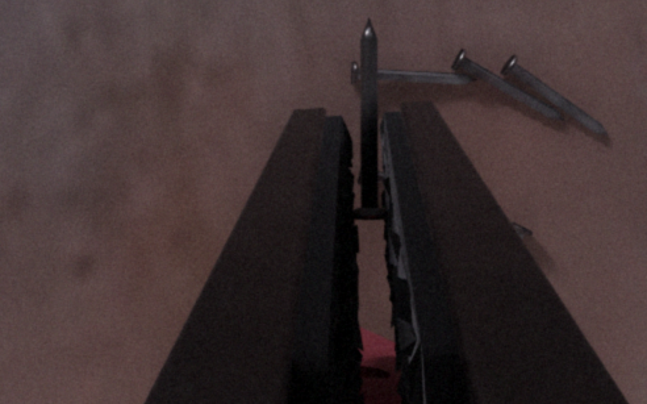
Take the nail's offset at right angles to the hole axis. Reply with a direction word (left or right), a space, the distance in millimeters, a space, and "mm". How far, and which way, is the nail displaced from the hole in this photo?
left 2.5 mm
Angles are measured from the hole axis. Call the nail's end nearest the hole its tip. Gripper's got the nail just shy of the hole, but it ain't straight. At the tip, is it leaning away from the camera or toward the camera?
Away
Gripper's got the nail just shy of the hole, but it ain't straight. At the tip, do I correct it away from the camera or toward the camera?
Toward
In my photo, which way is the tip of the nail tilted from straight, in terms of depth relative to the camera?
Away from the camera
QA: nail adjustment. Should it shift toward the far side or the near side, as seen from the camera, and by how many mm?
Far side, 3.1 mm
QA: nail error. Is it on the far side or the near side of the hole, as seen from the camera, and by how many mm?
Near side, 3.1 mm
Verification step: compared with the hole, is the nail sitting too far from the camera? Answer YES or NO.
NO
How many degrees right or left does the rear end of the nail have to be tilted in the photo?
7.8° right.
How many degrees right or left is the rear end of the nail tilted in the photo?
7.8° left.
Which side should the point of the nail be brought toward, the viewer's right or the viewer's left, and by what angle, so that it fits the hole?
The viewer's left, 7.8°
